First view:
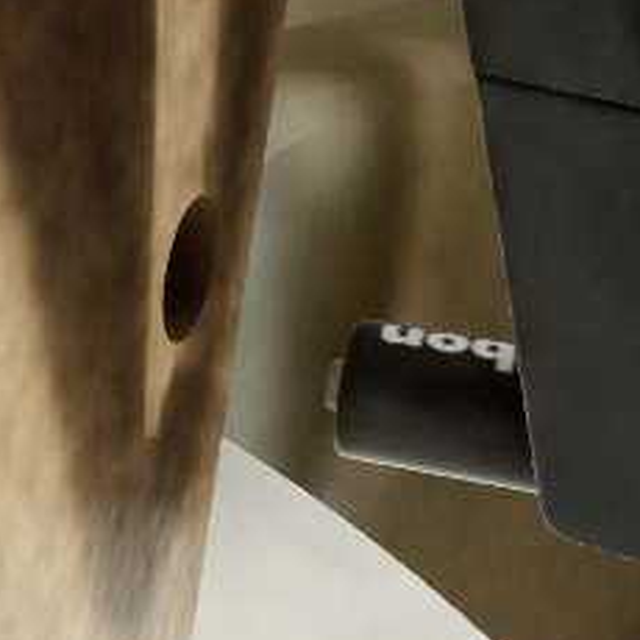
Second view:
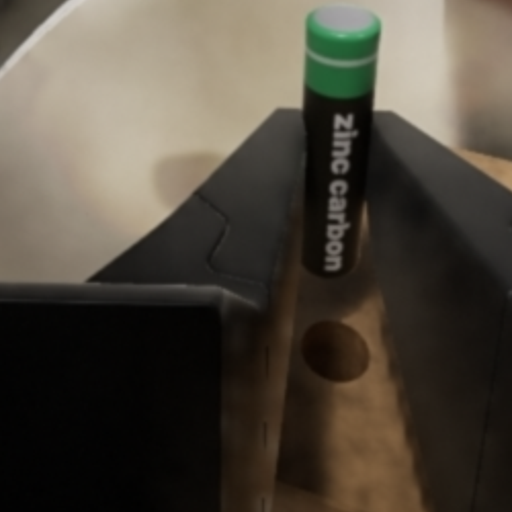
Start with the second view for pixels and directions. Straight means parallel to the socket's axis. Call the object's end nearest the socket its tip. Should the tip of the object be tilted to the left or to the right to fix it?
The tip should be tilted to the left.
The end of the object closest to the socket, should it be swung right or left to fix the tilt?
It should be swung left.
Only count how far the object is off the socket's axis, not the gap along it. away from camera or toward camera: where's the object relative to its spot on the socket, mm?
away from camera, 7.1 mm
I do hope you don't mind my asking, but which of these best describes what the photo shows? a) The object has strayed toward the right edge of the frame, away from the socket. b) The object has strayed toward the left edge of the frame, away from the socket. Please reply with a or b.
b
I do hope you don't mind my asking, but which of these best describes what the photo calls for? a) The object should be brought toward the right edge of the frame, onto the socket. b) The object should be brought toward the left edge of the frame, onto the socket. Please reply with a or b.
a
